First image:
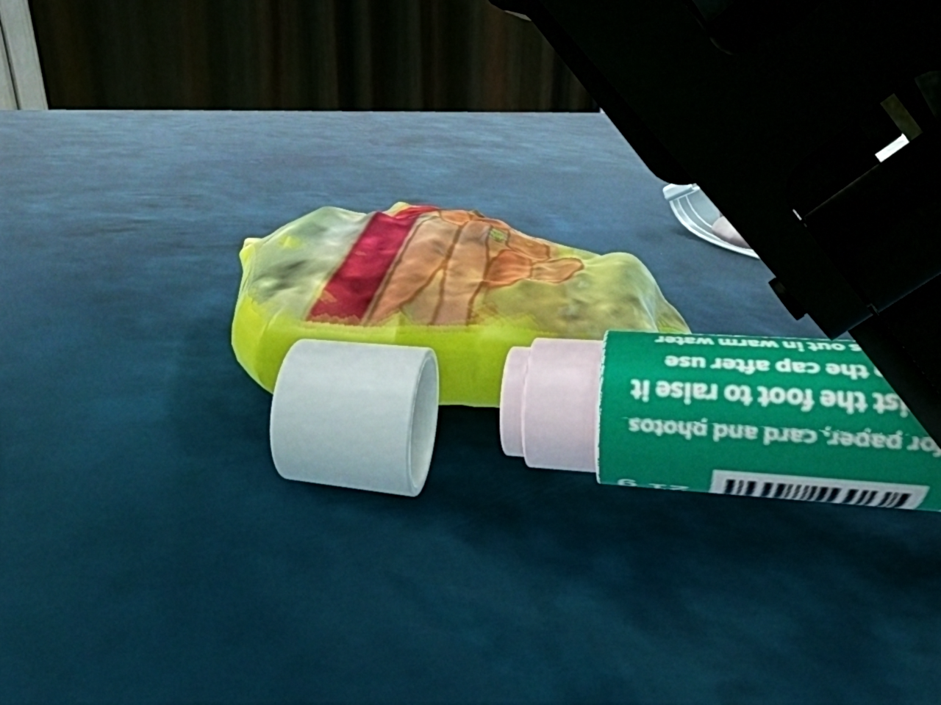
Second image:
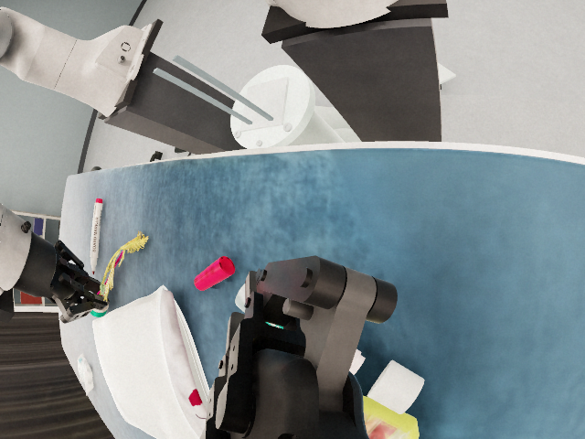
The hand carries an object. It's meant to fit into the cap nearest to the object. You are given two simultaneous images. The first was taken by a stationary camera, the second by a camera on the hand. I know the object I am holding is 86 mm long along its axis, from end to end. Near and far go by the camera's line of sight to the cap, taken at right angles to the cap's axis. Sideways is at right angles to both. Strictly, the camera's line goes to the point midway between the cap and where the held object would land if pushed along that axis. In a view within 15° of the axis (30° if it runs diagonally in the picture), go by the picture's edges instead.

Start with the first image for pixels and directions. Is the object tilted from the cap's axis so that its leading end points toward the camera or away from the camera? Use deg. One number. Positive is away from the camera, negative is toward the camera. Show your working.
If it were straight, the object would be seen about 86° from end-on
It's seen about 80° from end-on
Its rear end leans 86 - 80 = 6° toward the camera, so its leading end points away from the camera
Answer: 6

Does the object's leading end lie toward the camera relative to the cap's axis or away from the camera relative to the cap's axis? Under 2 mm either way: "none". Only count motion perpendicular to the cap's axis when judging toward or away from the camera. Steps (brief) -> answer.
The first image: leading end at (509, 400), cap at (425, 421)
The second image: leading end at (355, 370), cap at (379, 377)
Let g be the gap along the axis, d the offset away from the first image's camera, and s the offset downward in the first image
s ≈ -5.2 mm
In the first image it looks 14.3 mm out along the axis: 0.98 g + 0.17 d = 14.3
In the second image it looks 4.0 mm across the axis (down is positive): 0.54 d - 0.84 s = 4.0
Solving: g = 14.7 mm, d = -0.7 mm
Answer: none

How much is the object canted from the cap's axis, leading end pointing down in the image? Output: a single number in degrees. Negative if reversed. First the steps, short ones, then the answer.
Leading end at (509, 400)
50 mm back along its center line: (815, 419)
If it were straight, that would be at (807, 430)
The difference has a component of 10.9 px up in the image
At about 6.1 px/mm, that's 10.9 / 6.1 = 1.8 mm
Its rear end leans asin(1.8 / 50) = 2° that way, so its leading end points down in the image
Answer: 2

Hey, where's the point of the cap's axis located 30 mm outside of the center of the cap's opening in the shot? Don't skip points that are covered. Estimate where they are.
(595, 439)

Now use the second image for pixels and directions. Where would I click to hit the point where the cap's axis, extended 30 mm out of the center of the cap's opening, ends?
(339, 352)

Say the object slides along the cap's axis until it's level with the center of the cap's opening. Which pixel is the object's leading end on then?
(376, 383)

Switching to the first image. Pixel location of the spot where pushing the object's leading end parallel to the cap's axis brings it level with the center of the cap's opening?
(427, 392)
